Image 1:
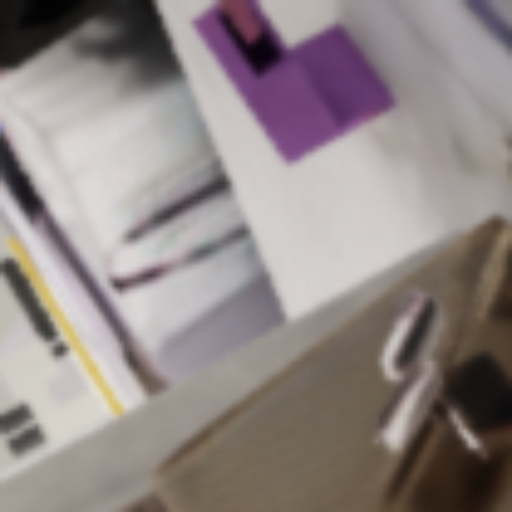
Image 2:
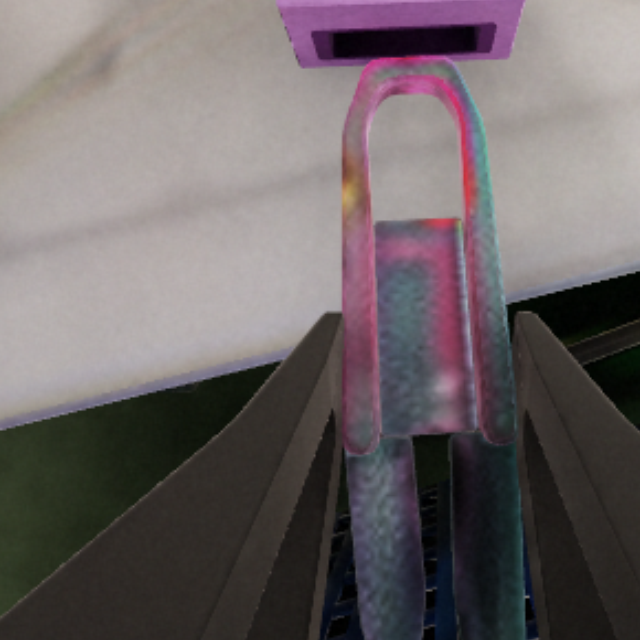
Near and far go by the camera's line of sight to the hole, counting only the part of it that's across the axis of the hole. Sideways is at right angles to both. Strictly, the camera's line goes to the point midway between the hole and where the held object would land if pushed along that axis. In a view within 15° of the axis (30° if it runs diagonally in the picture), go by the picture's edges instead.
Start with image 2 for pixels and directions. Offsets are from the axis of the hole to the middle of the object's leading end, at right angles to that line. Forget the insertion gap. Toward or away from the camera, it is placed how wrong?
Too far away from the camera
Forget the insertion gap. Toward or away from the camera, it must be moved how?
Toward the camera
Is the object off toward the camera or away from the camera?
away from the camera
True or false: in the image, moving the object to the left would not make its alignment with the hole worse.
True
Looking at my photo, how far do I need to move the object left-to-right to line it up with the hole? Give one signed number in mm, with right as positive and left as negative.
-0.7 mm
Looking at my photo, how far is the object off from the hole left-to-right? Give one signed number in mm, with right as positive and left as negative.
+0.7 mm
